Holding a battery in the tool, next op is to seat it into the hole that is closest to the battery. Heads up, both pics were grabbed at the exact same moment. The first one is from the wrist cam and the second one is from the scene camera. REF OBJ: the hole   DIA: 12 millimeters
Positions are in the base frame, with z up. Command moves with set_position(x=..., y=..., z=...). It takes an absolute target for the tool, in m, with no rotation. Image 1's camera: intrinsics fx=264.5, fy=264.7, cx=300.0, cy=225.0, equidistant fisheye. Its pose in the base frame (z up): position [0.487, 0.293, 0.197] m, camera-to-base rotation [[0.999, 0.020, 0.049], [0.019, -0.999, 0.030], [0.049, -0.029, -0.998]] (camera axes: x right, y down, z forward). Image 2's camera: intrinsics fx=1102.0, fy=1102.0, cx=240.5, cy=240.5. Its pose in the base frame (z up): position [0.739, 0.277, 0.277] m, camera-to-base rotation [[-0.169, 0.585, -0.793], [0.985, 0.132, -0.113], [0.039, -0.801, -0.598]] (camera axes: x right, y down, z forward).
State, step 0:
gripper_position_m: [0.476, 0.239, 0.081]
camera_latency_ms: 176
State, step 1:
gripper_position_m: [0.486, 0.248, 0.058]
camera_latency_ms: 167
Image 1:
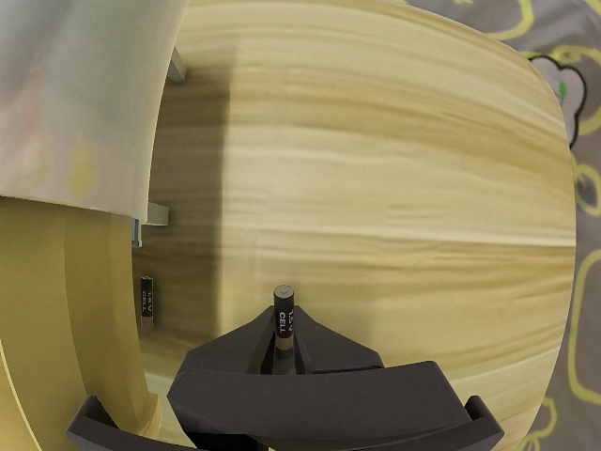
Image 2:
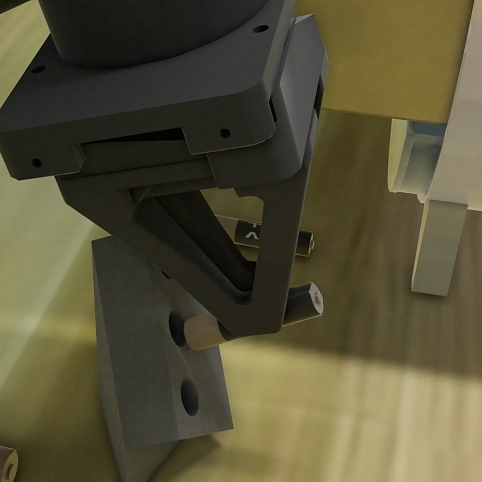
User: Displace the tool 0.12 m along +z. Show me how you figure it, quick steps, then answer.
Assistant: Now at [0.486, 0.248, 0.058]
Move by [0.000, 0.000, 0.120]
x: 0.486 + 0.000 = 0.486
y: 0.248 + 0.000 = 0.248
z: 0.058 + 0.120 = 0.178
=> set_position(x=0.486, y=0.248, z=0.178)
